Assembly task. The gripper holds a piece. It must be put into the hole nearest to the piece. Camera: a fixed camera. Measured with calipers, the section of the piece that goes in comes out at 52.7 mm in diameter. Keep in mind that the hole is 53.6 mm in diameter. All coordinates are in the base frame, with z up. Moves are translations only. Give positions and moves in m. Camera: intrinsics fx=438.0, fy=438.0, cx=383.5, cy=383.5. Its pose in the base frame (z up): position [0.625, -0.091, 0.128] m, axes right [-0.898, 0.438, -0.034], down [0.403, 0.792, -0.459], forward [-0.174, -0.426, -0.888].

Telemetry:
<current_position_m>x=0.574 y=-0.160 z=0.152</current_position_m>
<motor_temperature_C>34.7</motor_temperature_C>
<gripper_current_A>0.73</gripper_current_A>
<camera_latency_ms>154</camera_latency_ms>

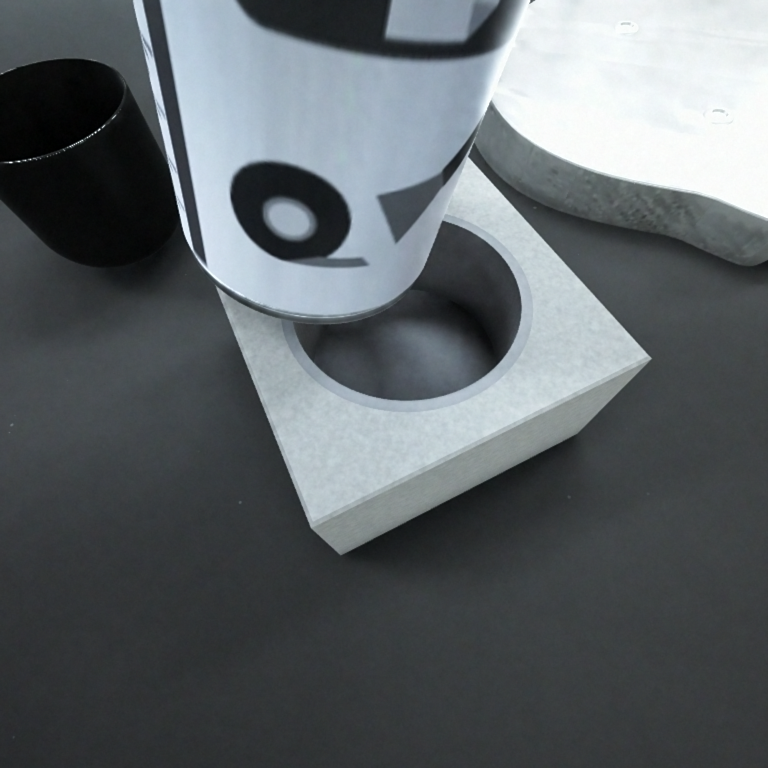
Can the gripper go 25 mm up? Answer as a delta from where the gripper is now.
x=0.000 y=0.000 z=0.025
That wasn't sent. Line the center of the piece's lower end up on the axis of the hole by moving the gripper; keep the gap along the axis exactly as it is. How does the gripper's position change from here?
x=-0.014 y=0.018 z=0.000
